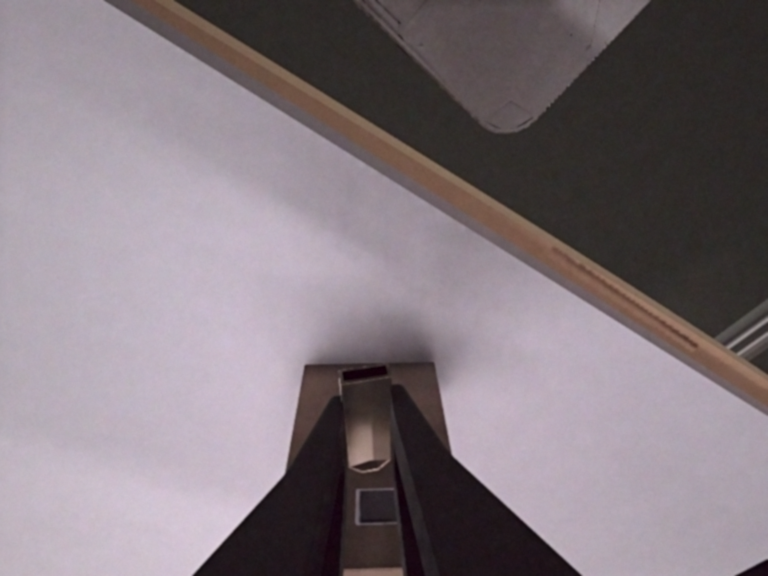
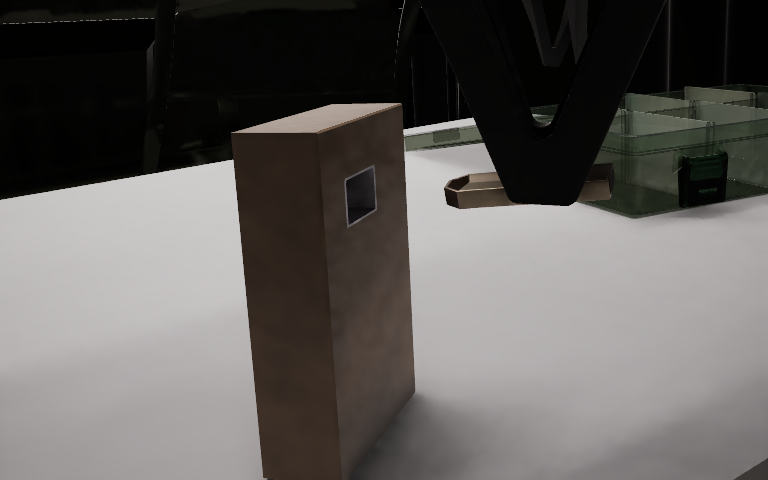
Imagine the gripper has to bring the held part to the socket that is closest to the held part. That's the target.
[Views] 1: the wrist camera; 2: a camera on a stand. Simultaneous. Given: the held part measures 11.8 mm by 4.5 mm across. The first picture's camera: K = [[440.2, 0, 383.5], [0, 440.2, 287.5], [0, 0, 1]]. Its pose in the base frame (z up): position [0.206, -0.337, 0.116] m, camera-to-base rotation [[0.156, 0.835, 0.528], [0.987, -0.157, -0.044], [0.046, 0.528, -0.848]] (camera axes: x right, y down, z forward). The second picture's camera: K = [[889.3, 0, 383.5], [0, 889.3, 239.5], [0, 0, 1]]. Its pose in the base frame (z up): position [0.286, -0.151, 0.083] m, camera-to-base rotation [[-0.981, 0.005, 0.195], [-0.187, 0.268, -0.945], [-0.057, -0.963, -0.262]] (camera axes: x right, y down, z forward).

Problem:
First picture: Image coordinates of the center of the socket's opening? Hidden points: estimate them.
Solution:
[388, 505]

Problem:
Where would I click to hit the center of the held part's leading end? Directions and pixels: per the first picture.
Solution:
[369, 464]

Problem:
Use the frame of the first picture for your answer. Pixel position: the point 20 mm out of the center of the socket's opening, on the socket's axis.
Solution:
[388, 463]

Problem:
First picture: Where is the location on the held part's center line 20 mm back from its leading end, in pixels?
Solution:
[367, 420]

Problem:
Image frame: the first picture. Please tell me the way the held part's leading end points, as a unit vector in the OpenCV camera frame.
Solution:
[0.01, 0.80, 0.60]

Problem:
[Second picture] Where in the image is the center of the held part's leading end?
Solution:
[447, 192]

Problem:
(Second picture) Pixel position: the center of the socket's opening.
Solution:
[361, 195]

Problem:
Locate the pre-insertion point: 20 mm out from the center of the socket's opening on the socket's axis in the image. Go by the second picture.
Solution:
[442, 197]

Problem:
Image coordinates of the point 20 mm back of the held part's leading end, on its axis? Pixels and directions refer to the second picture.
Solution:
[532, 186]

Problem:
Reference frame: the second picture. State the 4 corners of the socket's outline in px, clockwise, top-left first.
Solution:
[345, 180], [373, 167], [375, 208], [348, 225]

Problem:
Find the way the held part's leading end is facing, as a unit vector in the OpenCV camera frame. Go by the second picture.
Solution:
[-0.93, 0.05, 0.35]

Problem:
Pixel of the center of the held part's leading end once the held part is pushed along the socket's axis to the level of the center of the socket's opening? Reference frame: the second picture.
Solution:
[369, 190]

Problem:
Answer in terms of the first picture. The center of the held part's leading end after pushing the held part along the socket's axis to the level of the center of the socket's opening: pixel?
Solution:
[370, 506]

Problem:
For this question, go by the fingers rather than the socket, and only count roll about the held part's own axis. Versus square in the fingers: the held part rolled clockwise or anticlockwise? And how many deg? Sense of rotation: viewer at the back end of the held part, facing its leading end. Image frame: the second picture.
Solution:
8° anticlockwise

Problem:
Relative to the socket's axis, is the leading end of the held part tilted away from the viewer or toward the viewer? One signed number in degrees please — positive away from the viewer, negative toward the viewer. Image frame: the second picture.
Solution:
0

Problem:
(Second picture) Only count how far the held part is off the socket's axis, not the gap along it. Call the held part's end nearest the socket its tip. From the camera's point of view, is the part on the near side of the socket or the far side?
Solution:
The far side.

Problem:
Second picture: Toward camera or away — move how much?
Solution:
5.3 mm toward the camera.

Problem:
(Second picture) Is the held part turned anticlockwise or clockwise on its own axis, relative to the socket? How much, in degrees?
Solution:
9° anticlockwise

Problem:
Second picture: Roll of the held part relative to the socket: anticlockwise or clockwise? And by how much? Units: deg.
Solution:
9° anticlockwise

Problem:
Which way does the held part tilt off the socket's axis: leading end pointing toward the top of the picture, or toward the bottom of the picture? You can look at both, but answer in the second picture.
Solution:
Down

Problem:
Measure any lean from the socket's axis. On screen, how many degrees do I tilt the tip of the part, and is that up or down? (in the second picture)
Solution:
5°, up
